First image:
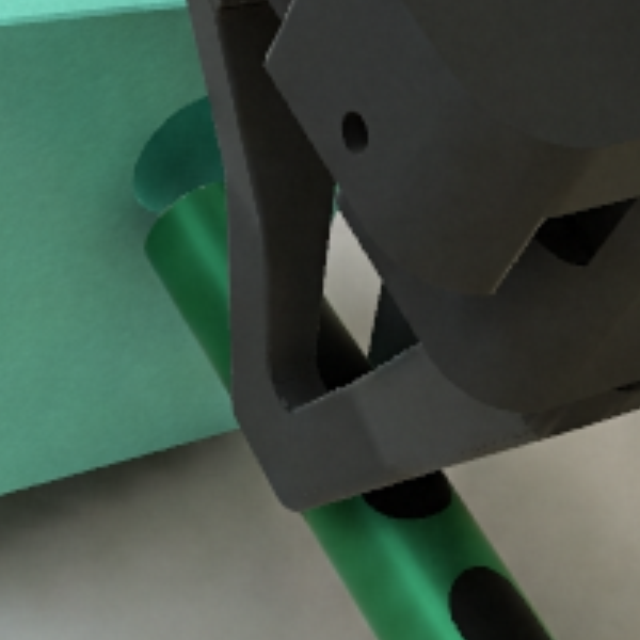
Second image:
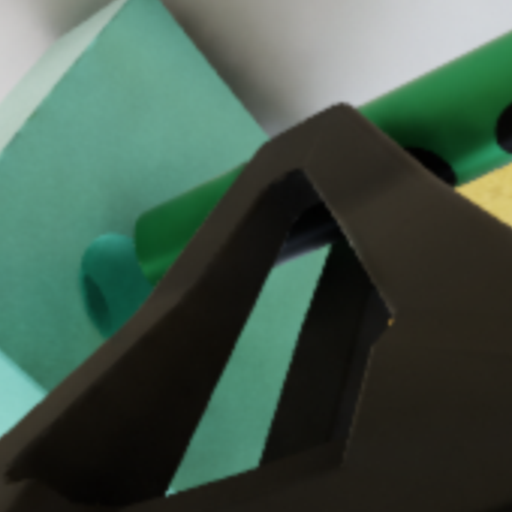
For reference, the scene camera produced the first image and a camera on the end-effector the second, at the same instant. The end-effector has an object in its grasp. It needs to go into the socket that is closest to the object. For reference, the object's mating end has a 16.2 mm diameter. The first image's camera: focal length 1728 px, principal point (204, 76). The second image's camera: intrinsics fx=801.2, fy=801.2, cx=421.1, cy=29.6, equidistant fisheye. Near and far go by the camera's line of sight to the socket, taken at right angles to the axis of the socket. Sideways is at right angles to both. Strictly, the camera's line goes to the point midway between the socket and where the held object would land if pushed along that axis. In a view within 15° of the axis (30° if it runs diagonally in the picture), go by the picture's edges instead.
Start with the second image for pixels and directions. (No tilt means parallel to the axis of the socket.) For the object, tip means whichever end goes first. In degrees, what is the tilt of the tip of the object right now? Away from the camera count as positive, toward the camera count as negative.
-6°
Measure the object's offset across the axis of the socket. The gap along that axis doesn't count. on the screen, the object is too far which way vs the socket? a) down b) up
b
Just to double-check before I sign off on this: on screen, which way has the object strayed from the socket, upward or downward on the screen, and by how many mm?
Upward, 3.1 mm
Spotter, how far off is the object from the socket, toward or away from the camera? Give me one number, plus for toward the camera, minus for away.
-6.4 mm
